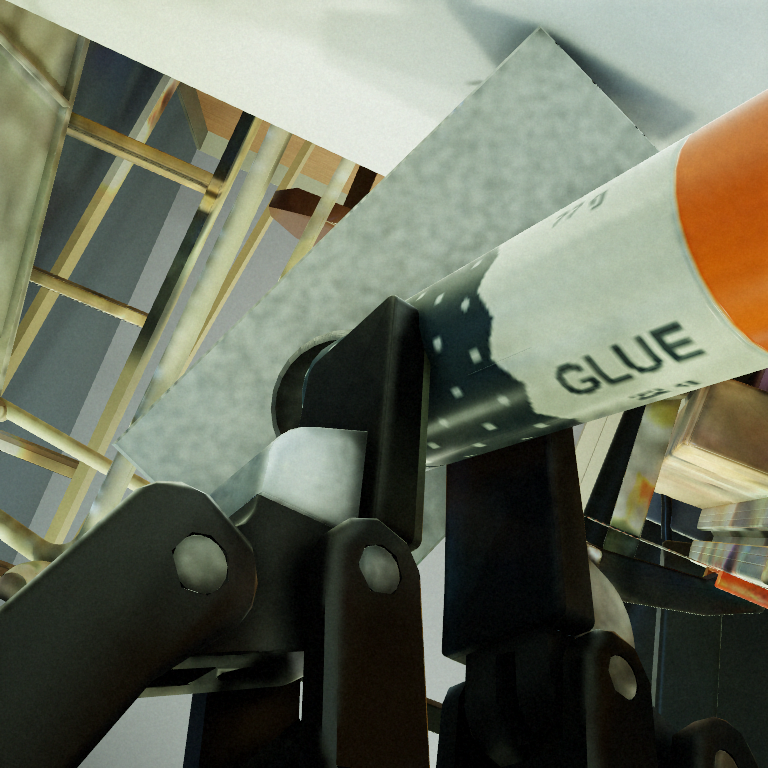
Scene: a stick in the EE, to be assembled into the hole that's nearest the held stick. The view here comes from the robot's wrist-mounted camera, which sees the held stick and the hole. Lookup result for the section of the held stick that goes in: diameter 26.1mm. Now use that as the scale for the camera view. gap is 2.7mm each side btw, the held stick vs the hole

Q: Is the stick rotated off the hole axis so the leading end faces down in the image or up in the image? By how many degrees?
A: Down, 15 deg
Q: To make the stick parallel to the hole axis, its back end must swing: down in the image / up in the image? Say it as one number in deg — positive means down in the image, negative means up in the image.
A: 15
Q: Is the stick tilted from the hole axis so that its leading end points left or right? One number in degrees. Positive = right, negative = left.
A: -29
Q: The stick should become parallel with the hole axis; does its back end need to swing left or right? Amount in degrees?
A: Left, 29 deg
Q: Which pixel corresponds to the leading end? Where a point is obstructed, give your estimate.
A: (365,410)
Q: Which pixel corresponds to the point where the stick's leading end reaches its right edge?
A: (425,420)
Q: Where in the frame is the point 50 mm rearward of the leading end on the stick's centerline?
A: (583,309)
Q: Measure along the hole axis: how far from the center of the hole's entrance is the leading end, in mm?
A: Unclear from nearly end-on: about 6 to 23 mm. A look from the side would settle it.
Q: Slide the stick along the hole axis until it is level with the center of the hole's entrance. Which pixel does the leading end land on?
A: (358,409)
